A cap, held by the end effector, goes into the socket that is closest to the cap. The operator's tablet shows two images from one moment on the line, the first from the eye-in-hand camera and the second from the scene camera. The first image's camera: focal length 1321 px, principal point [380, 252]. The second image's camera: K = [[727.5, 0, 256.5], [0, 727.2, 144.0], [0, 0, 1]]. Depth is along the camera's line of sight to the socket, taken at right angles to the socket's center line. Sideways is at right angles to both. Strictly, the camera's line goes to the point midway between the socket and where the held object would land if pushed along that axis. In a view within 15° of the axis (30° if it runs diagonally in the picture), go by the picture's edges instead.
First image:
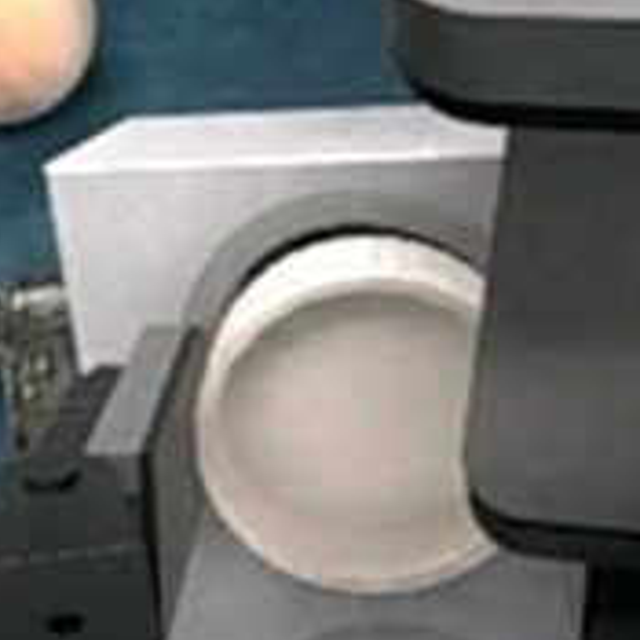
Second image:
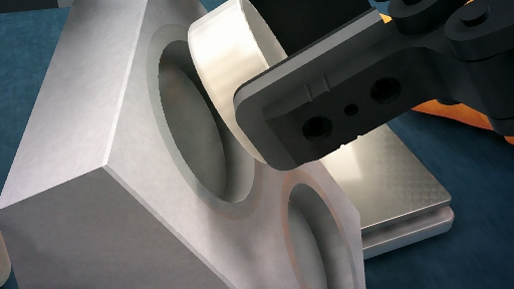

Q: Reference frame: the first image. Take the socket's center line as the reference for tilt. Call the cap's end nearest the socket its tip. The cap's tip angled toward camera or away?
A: away

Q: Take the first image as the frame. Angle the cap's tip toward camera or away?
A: toward

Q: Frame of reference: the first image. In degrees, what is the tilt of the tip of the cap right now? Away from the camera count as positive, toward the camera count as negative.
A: +6°

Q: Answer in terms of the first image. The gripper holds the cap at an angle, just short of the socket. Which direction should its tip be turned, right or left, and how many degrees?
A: Right, 11 degrees

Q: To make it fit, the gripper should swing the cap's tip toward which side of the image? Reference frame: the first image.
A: Right

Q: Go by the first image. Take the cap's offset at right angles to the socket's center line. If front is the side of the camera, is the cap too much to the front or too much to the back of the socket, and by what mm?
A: Too much to the front, 3.9 mm.

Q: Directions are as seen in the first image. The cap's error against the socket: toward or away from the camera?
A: Toward

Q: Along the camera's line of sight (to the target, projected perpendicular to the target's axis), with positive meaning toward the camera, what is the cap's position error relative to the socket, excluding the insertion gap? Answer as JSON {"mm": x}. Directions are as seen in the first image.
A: {"mm": 3.9}
